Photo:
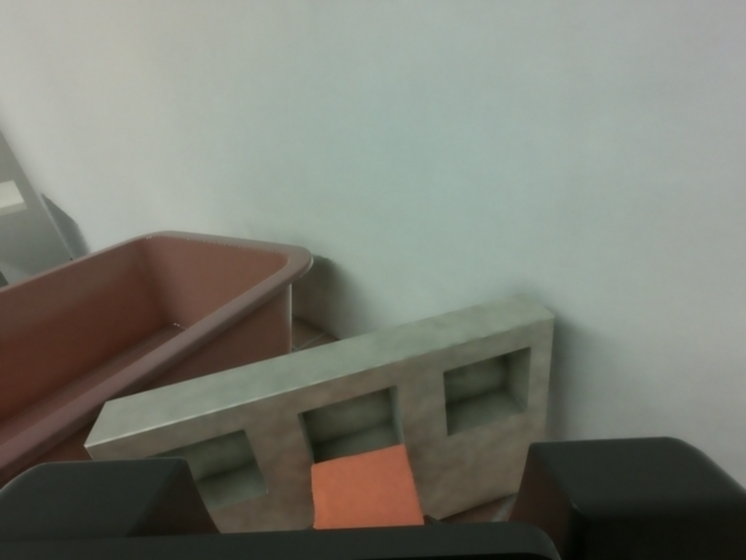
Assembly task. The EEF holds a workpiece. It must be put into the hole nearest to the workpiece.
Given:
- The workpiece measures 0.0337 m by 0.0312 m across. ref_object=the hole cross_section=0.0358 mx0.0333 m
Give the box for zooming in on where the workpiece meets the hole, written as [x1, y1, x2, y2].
[210, 300, 470, 560]
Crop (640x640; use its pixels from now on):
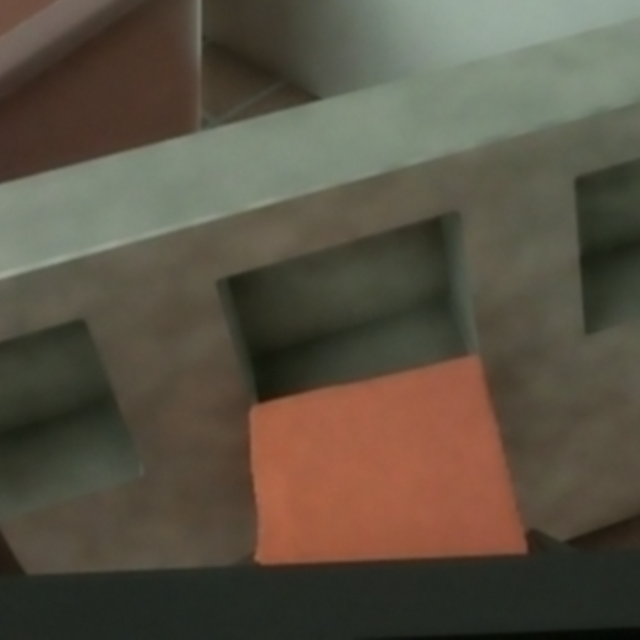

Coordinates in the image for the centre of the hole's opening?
(357, 327)

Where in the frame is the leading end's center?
(378, 430)

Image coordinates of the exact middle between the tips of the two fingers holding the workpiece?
(400, 563)

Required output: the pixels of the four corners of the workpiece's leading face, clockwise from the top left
(247, 402), (479, 350), (492, 455), (289, 502)

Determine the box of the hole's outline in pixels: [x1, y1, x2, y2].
[213, 209, 482, 438]

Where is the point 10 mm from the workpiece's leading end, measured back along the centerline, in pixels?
(389, 497)

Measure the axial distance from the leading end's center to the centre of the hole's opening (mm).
4.6

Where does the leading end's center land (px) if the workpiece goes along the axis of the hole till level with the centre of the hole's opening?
(372, 406)

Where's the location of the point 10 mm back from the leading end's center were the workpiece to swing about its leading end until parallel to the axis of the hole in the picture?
(394, 489)

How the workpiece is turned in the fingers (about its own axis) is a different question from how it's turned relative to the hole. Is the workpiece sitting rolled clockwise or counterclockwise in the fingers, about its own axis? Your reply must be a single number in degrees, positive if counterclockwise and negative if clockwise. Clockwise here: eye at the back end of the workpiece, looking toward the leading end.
5

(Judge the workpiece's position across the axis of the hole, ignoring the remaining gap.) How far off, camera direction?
17.2 mm too far from the camera.

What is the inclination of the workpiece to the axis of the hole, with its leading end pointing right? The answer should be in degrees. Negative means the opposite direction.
6

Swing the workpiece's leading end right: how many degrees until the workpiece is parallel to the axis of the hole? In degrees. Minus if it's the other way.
-6

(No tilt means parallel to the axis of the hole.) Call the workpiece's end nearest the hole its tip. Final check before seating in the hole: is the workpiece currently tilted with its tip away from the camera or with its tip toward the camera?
It is tilted with its tip 10° toward the camera.

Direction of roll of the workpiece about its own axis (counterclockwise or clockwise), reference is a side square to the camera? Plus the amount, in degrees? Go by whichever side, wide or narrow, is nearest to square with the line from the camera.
3 degrees counterclockwise

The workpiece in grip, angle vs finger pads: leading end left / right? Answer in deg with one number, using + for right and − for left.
-8

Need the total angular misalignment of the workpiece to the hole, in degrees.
12
